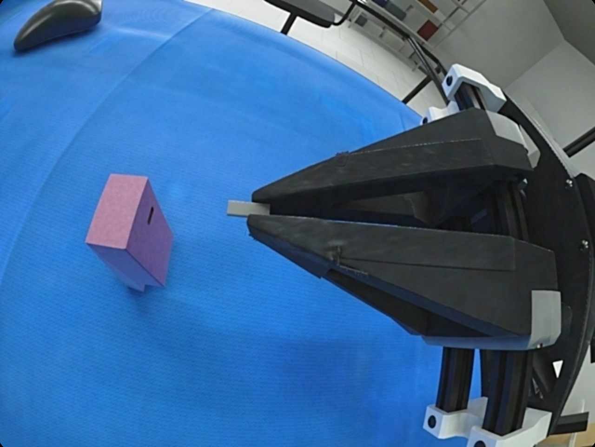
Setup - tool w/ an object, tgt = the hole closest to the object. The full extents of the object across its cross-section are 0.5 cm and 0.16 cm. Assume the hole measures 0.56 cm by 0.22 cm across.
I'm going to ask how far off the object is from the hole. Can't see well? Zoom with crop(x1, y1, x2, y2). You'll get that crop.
crop(100, 90, 320, 310)
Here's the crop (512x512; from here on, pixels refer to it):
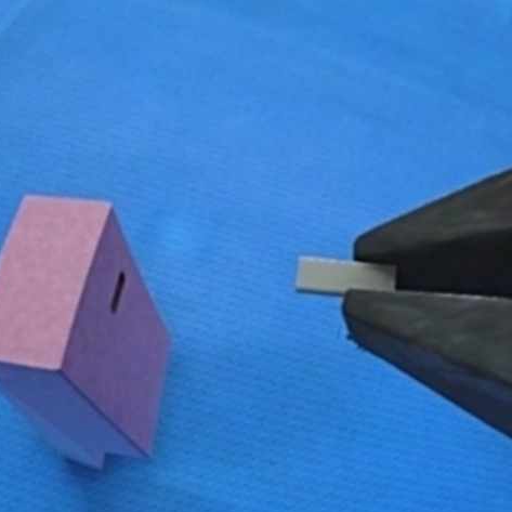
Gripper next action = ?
Turn the object 8 degrees clockwise, as seen from its back end. Shift the object 5.0 mm toward the bottom of the picture and 4.0 mm toward the viewer. Then slide it straight in.
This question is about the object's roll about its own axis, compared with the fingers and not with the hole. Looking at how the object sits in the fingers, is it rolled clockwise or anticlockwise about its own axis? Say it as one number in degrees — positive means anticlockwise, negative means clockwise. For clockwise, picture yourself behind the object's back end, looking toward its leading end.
0
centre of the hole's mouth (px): (118, 292)
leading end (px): (298, 274)
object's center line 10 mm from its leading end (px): (371, 281)
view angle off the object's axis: 85 degrees
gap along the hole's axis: 23.8 mm
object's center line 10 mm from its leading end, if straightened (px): (371, 283)
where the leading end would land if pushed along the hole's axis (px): (132, 256)
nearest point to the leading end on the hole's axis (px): (291, 312)
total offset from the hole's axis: 6.4 mm
